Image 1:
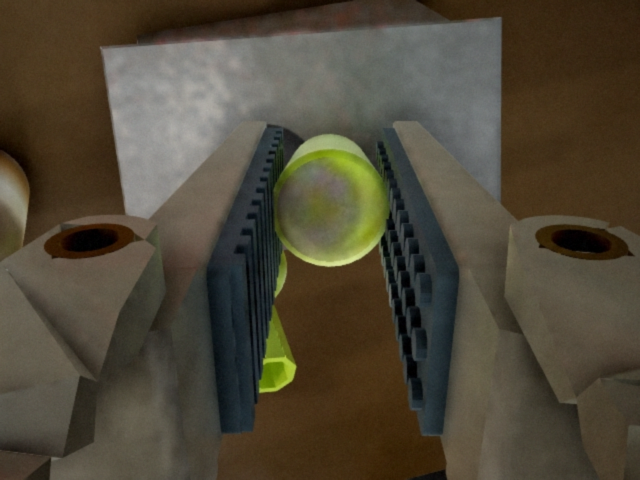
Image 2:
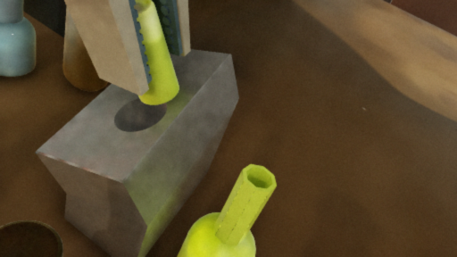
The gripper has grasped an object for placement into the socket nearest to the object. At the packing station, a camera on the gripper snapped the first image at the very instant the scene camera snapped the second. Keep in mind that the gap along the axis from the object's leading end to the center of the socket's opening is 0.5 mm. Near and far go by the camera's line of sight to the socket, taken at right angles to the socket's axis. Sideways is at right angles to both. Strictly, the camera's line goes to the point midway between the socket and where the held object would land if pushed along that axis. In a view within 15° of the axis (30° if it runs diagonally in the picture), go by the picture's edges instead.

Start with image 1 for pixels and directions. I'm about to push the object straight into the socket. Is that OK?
Not yet. Shift the object 12.8 mm to the left. Then push it straight in.
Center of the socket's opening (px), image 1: [266, 176]
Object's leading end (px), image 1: [329, 175]
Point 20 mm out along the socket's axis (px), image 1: [255, 191]
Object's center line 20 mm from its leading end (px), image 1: [329, 191]
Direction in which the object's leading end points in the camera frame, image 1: [0.01, -0.25, 0.97]
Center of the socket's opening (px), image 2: [140, 113]
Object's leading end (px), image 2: [159, 93]
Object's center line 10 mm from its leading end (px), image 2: [152, 72]
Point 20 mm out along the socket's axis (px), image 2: [122, 70]
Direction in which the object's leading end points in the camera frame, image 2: [0.16, 0.72, 0.67]
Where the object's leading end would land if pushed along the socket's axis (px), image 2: [160, 93]
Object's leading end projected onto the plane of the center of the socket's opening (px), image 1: [329, 174]
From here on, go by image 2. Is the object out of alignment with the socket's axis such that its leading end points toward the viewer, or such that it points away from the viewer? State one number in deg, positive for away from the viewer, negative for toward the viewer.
1
